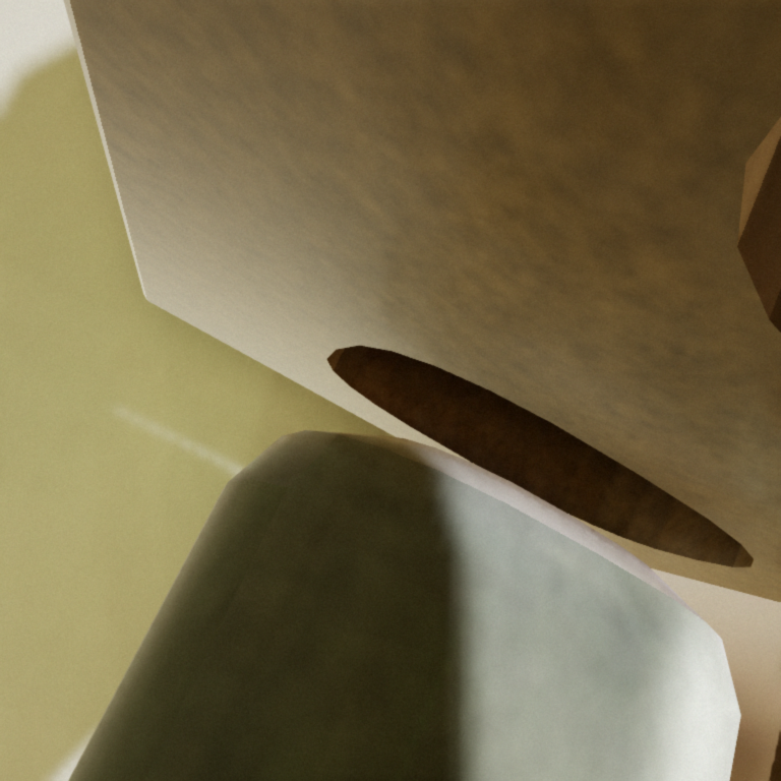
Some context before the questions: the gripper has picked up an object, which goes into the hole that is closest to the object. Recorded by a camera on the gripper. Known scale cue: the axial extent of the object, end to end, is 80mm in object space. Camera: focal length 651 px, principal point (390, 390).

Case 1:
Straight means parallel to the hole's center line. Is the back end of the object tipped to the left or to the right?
right

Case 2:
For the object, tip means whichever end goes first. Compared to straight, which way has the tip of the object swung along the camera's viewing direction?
Away from the camera

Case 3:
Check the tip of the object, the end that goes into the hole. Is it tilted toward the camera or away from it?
Away from it

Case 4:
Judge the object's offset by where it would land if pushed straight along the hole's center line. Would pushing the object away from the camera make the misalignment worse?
No

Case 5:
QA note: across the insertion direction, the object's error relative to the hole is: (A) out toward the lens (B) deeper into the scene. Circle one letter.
A

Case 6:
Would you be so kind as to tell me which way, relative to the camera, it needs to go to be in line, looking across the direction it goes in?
Away from the camera
